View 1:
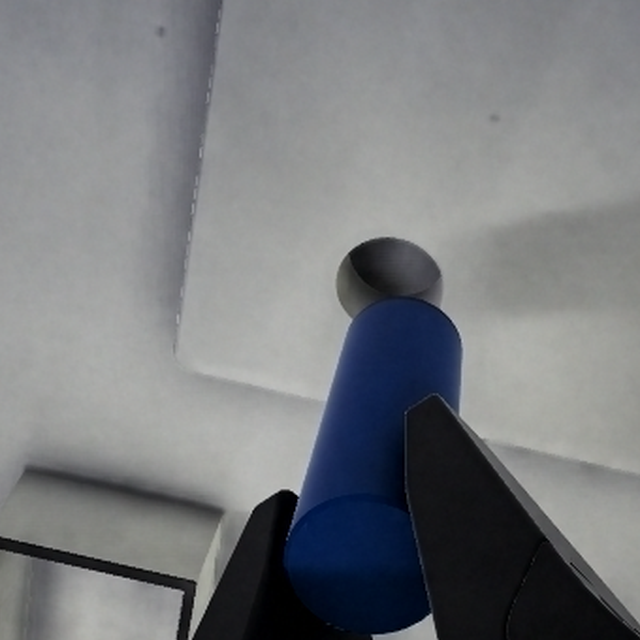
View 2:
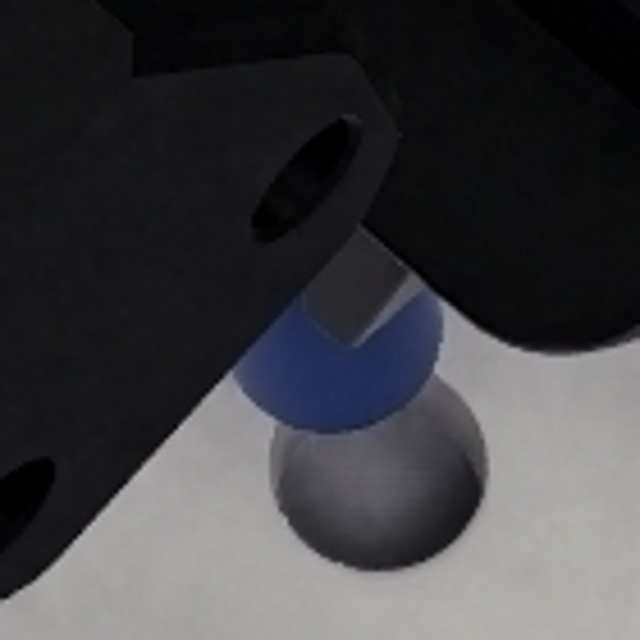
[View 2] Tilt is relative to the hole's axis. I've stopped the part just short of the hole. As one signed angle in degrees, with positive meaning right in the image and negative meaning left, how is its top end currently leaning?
-5°
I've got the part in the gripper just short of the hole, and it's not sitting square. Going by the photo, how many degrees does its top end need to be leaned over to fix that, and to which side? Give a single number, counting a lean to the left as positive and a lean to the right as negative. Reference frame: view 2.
-5°
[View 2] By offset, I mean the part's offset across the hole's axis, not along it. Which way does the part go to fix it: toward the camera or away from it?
Toward the camera, 4.1 mm.
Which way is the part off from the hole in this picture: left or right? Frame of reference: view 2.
left
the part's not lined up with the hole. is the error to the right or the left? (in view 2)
to the left
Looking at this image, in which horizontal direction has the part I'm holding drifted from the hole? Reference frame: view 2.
To the left.
